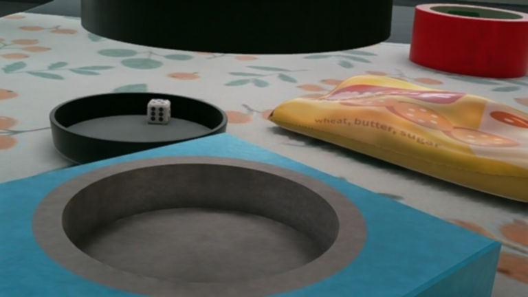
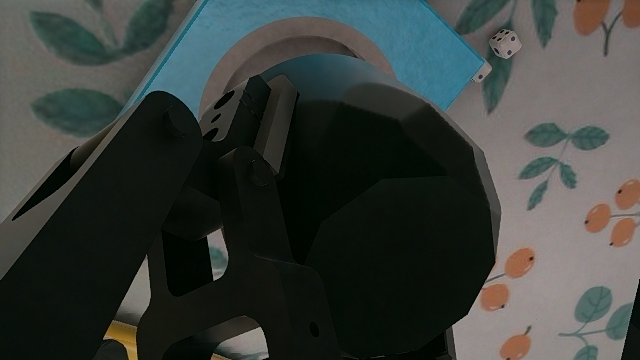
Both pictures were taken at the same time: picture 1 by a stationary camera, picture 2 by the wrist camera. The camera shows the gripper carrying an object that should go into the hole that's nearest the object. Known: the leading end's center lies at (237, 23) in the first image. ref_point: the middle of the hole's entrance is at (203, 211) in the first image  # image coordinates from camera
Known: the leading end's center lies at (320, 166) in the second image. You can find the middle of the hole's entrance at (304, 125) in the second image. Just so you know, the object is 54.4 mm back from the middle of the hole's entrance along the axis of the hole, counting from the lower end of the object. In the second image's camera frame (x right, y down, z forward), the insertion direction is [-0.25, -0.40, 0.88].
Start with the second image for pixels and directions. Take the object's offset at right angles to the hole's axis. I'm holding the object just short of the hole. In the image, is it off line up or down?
up

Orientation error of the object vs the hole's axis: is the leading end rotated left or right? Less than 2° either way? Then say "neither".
neither

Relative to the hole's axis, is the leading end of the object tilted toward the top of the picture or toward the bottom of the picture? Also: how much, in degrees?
Down, 0.5°

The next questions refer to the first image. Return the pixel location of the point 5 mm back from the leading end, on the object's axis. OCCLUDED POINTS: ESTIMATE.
(238, 3)

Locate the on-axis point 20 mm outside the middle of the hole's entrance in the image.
(206, 145)

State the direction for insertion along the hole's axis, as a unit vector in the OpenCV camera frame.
[-0.07, 0.94, 0.33]

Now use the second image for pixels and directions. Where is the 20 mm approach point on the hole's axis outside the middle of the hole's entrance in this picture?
(316, 139)

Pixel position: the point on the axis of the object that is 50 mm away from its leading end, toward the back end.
(373, 236)

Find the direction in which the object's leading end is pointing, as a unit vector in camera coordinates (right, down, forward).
[-0.28, -0.39, 0.88]

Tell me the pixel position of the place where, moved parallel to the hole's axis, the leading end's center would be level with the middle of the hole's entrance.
(288, 119)

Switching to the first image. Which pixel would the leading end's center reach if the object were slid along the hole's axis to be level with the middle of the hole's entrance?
(227, 218)
